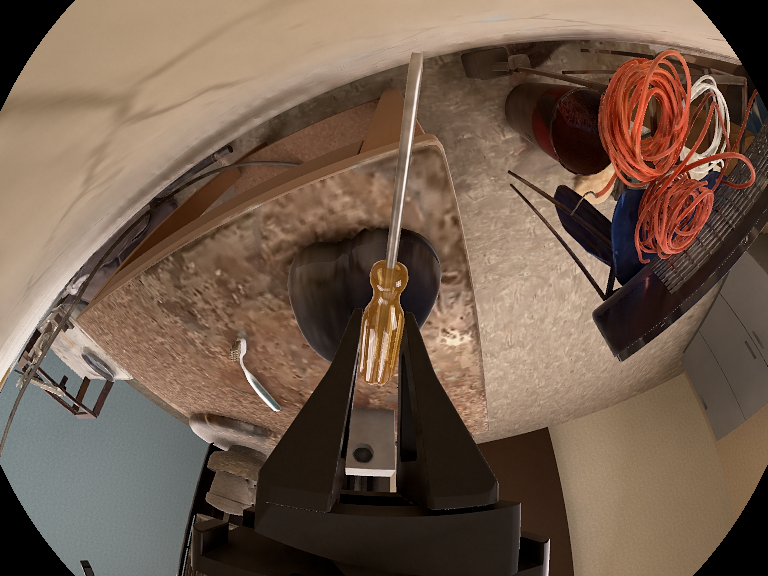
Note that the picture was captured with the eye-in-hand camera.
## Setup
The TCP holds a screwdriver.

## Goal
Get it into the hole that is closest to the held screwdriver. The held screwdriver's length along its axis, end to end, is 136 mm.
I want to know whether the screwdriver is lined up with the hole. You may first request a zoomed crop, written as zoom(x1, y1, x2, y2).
zoom(260, 250, 490, 480)
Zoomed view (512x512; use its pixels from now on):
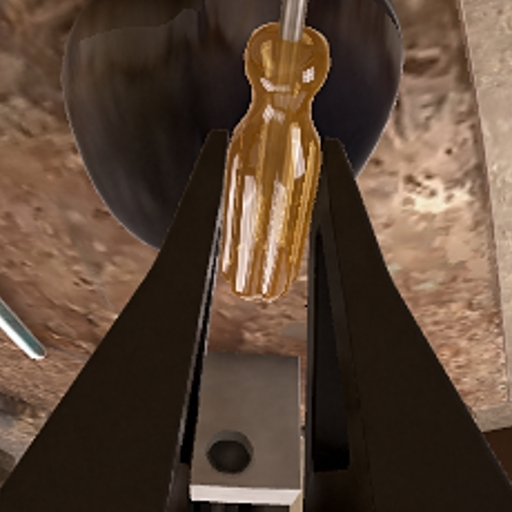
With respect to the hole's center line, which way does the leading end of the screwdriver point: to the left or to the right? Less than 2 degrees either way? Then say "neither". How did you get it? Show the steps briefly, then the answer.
Leading end at (258, 279)
50 mm back along its center line: (279, 111)
If it were straight, that would be at (283, 126)
The difference has a component of 5.5 px to the left
At about 5.84 px/mm, that's 5.5 / 5.84 = 0.9 mm
Its rear end leans asin(0.9 / 50) = 1° that way, so its leading end points to the right
So: neither
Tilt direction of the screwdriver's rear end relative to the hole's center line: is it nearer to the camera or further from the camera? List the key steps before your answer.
If it were straight, the screwdriver would be seen about 31° from end-on
It's seen about 35° from end-on
Its rear end leans 35 - 31 = 4° further from the camera, so its leading end points nearer to the camera
So: Further
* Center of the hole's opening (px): (229, 451)
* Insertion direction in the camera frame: [-0.10, 0.74, 0.66]
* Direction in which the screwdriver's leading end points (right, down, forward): [-0.09, 0.79, 0.61]
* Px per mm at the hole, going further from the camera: 2.2
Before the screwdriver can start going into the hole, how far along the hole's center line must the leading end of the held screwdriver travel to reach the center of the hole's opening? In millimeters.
Unclear at this size: probably 135 to 164 mm. A closer look would settle it.
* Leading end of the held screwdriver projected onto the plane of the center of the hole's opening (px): (229, 448)
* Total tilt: 4 degrees
